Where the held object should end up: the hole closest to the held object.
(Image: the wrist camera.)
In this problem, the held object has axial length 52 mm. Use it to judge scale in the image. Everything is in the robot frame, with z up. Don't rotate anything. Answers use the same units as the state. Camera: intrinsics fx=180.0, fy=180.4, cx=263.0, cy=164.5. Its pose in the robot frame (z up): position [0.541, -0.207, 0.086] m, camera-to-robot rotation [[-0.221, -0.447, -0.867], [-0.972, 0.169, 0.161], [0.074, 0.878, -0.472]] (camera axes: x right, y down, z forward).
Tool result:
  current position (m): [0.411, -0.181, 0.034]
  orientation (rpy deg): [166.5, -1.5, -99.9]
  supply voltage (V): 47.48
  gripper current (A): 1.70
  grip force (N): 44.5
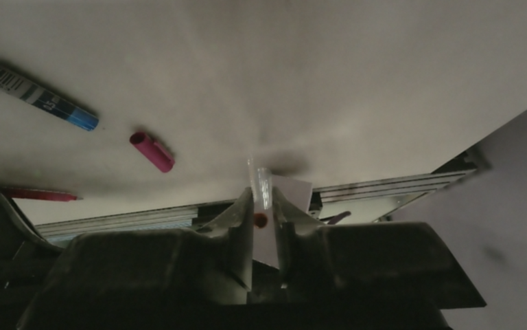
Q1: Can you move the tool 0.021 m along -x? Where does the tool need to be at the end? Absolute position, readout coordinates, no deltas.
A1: [0.390, -0.181, 0.034]
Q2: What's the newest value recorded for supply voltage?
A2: 47.48 V
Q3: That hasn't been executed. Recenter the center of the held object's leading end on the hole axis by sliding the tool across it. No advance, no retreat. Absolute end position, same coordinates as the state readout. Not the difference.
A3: [0.411, -0.169, 0.041]
